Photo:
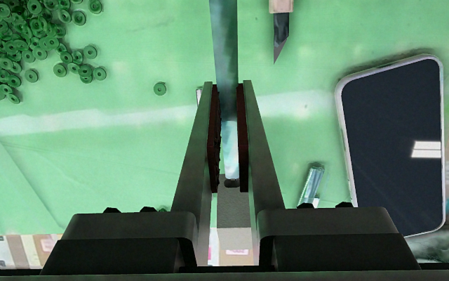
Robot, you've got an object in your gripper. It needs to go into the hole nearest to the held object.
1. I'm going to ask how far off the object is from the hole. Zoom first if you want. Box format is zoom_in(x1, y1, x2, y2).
zoom_in(180, 140, 280, 240)
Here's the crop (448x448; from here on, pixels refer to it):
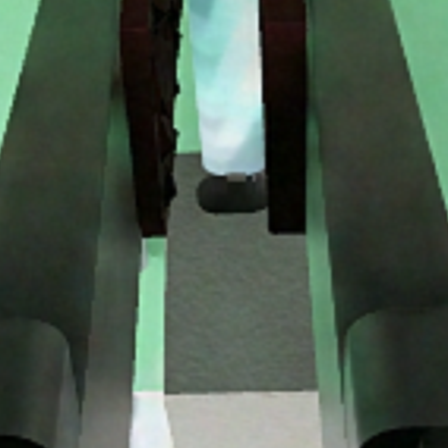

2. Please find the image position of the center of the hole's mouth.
[234, 193]

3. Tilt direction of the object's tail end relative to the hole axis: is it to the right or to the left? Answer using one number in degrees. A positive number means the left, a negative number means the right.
-1

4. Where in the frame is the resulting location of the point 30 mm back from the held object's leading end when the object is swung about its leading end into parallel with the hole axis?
[226, 39]

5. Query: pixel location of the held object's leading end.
[235, 163]

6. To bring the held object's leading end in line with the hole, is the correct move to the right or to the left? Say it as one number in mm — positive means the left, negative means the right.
0.5

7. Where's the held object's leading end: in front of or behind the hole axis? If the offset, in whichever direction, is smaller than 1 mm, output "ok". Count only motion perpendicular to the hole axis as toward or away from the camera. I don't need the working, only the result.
In front

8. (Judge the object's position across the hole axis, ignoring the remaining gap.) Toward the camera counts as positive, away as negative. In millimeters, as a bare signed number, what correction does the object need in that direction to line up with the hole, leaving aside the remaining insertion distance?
-2.7

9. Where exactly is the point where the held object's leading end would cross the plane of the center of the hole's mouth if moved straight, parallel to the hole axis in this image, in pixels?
[238, 209]

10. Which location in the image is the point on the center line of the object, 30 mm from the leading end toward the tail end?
[228, 40]

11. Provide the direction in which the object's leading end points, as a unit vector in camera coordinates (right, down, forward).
[0.05, 0.60, 0.80]
